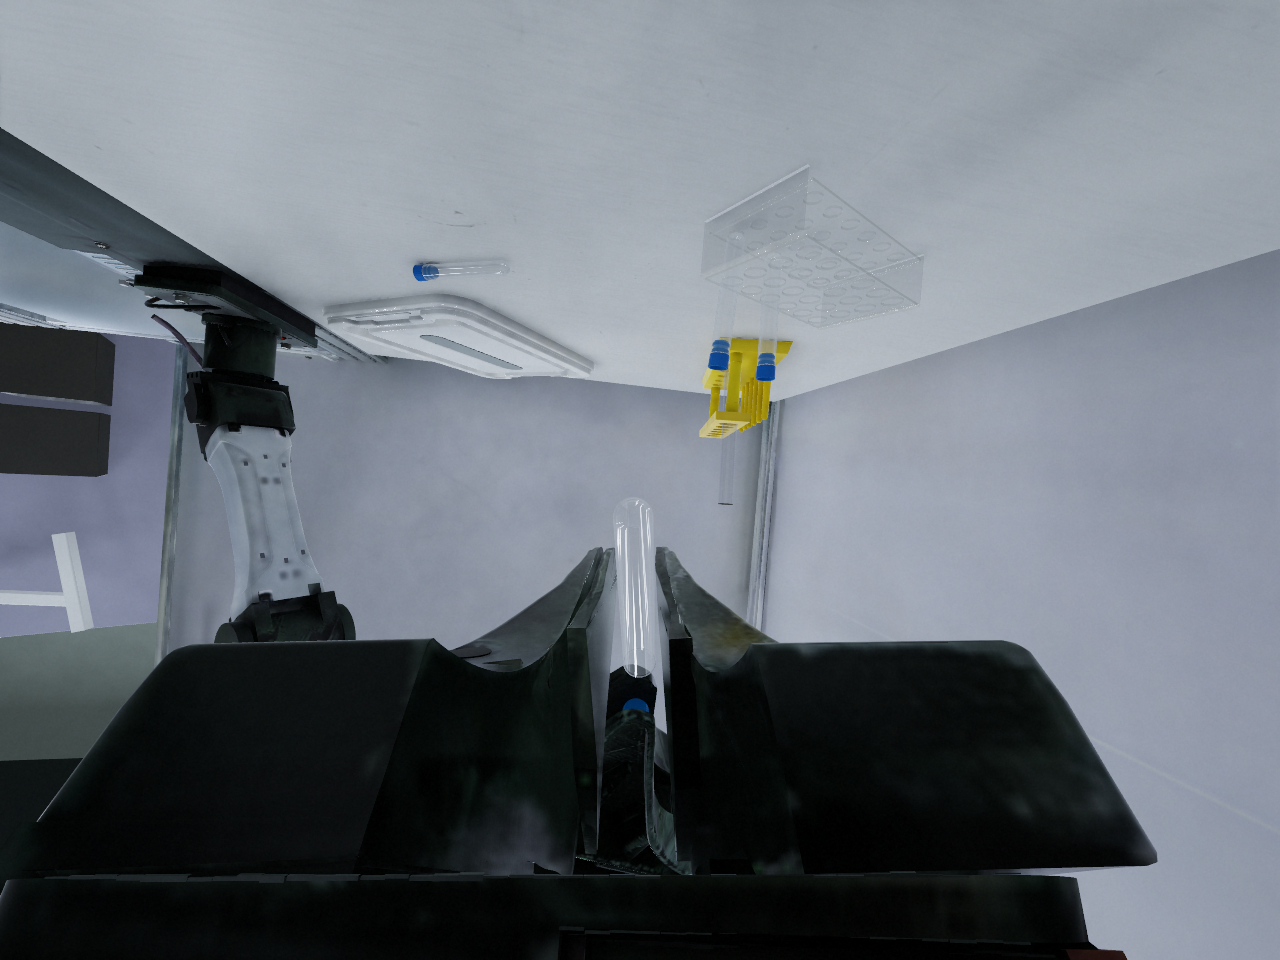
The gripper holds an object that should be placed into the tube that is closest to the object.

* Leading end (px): [635, 709]
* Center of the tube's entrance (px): [639, 662]
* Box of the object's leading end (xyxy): [622, 696, 648, 722]
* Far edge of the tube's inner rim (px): [638, 648]
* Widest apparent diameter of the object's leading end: 27 px
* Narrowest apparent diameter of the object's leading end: 26 px
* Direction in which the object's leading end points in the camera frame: [-0.02, -0.81, -0.59]
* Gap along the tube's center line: 33.3 mm
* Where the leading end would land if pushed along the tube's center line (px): [632, 663]
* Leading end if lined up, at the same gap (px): [641, 708]
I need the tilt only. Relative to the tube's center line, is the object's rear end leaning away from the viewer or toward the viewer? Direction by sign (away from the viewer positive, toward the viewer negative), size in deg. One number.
0
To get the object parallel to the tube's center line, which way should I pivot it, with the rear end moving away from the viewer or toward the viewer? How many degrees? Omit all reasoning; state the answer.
0°
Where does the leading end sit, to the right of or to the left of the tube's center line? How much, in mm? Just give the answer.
2.4 mm left
